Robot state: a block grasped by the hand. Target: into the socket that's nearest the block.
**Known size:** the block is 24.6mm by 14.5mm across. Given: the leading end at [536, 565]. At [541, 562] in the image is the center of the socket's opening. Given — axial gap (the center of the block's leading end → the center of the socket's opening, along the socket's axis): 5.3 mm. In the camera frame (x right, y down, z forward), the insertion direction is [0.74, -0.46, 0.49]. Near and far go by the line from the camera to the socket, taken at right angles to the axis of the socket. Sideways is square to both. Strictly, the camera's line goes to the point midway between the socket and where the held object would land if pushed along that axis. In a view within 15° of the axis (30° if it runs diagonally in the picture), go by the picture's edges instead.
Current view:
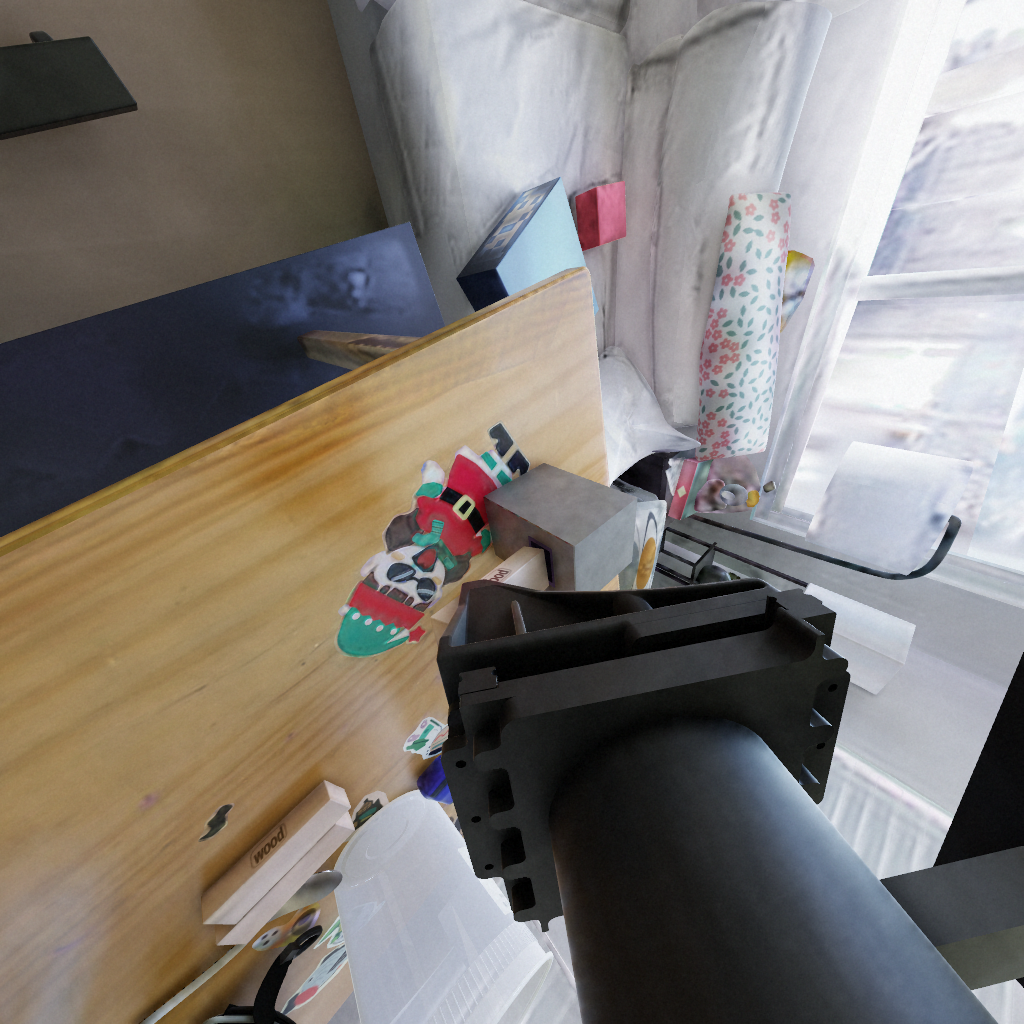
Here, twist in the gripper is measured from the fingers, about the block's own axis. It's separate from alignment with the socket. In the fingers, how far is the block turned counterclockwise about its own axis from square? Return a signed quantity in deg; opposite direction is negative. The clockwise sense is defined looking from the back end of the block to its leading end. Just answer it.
1
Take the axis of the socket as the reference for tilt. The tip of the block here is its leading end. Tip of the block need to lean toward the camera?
Yes
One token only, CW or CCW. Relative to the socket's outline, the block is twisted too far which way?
CCW
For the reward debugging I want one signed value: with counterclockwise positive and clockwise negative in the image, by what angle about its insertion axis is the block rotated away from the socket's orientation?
12°
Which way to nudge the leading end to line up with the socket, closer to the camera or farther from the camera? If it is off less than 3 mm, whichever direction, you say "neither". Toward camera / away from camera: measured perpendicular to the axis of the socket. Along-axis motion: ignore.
neither
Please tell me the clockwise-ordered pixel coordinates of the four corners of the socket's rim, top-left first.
[530, 540], [549, 551], [552, 583], [534, 571]
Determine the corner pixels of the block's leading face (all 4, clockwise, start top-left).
[523, 545], [544, 548], [549, 585], [529, 581]
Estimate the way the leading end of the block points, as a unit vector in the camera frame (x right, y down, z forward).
[0.58, -0.35, 0.73]
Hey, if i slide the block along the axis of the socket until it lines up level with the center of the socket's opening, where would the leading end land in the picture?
[542, 560]
